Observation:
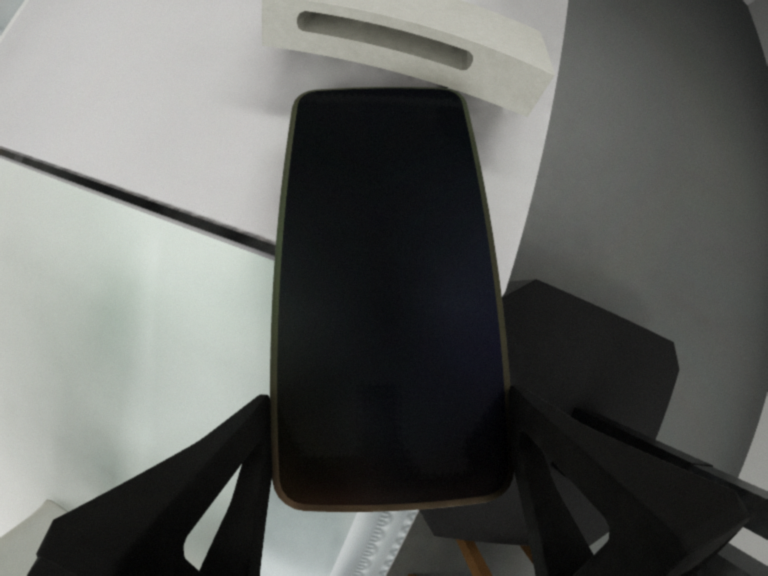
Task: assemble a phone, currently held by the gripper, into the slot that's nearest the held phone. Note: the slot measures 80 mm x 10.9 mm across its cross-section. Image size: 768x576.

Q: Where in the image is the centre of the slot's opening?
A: (384, 36)
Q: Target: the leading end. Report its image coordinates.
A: (379, 90)
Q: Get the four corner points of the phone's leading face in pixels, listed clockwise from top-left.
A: (304, 88), (454, 86), (452, 96), (306, 98)
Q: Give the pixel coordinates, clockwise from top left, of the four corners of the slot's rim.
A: (297, 9), (476, 53), (467, 72), (296, 30)
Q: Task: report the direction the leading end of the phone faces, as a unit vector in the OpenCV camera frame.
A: [-0.03, -0.96, 0.29]
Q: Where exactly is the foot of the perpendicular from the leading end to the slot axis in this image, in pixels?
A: (379, 47)
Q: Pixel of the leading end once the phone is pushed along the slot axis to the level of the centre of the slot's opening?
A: (384, 77)
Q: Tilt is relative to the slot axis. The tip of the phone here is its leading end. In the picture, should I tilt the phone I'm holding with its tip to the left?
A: No
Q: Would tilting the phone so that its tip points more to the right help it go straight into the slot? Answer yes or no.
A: yes
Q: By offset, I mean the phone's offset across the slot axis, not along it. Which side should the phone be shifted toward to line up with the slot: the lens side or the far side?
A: the lens side
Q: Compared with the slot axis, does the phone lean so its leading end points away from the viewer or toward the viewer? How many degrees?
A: Toward, 4°
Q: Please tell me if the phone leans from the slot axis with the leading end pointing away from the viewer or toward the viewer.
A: Toward
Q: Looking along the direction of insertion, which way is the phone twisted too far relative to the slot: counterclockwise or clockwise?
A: counterclockwise
